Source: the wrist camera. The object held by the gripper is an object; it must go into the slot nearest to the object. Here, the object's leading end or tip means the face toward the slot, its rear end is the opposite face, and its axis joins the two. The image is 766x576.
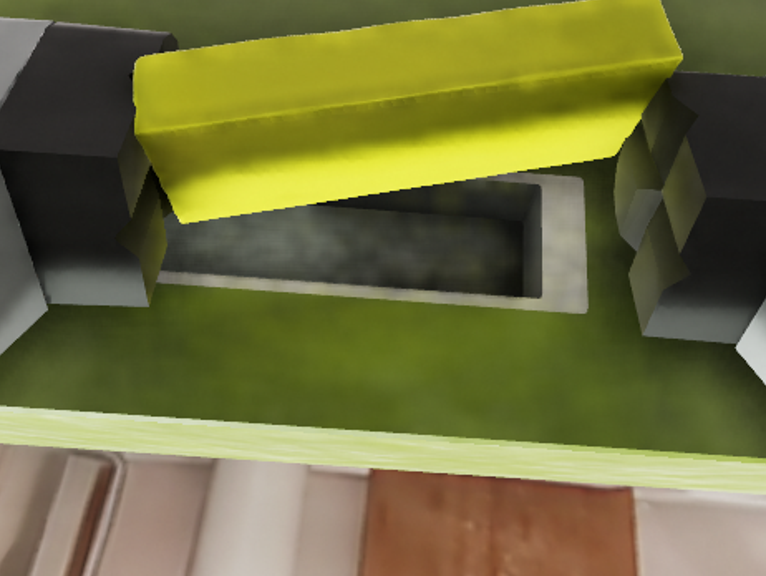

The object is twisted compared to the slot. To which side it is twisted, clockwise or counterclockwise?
Counterclockwise
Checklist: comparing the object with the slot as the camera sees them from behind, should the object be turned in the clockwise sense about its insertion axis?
Yes
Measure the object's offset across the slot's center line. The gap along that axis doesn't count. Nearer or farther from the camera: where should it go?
nearer
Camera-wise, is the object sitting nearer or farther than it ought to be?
farther
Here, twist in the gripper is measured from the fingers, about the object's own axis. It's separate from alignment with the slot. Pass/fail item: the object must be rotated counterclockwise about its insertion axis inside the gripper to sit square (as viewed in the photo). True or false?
False
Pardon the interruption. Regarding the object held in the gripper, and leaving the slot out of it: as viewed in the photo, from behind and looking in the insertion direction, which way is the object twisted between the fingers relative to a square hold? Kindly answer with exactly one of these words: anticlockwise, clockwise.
anticlockwise
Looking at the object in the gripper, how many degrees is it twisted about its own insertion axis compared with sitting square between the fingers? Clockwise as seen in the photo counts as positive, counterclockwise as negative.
-14°
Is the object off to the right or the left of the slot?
It's off to the right.
